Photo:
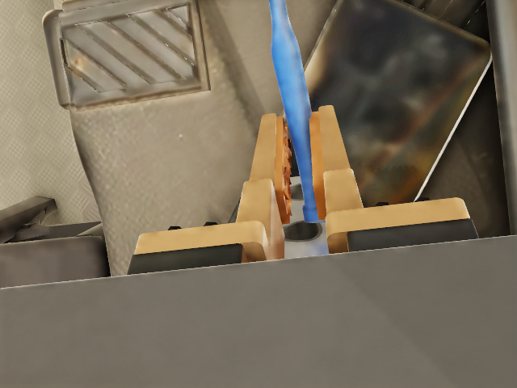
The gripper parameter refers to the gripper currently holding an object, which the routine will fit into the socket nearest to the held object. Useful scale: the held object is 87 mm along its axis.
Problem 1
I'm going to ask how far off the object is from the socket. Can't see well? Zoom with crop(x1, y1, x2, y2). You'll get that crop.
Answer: crop(260, 150, 400, 290)
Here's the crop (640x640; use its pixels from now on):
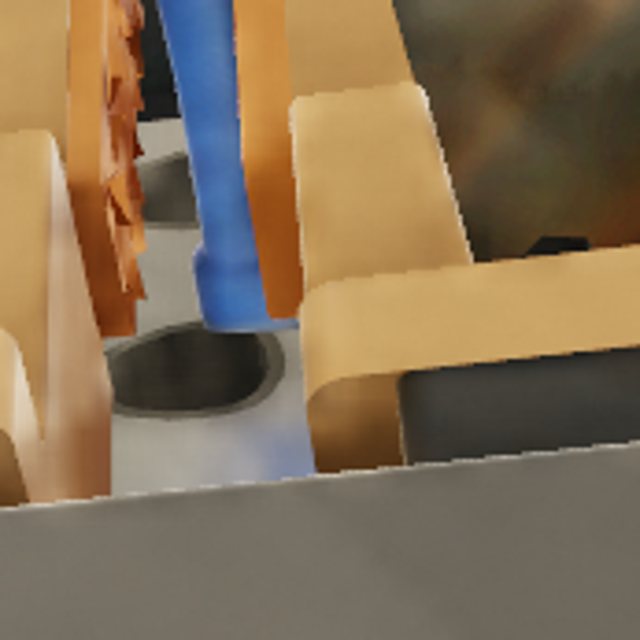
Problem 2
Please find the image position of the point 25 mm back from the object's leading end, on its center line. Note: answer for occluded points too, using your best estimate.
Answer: [212, 83]
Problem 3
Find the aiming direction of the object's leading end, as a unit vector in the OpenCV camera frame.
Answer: [0.20, 0.72, 0.66]
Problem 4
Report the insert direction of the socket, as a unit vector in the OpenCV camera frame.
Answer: [0.19, 0.78, 0.60]
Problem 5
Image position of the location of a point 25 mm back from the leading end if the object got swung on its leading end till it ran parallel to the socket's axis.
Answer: [214, 63]
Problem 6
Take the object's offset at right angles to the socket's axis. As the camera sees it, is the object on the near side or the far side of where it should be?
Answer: the near side
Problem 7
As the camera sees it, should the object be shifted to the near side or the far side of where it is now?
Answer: the far side
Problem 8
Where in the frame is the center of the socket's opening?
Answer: [186, 369]
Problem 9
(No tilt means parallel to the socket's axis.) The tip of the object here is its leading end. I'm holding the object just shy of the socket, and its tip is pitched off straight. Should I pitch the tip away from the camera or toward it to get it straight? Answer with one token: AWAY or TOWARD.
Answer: TOWARD
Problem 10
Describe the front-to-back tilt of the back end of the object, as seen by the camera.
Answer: Leaning toward the camera
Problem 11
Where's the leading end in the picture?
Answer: [259, 329]
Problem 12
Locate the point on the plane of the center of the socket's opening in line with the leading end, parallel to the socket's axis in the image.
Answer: [267, 376]
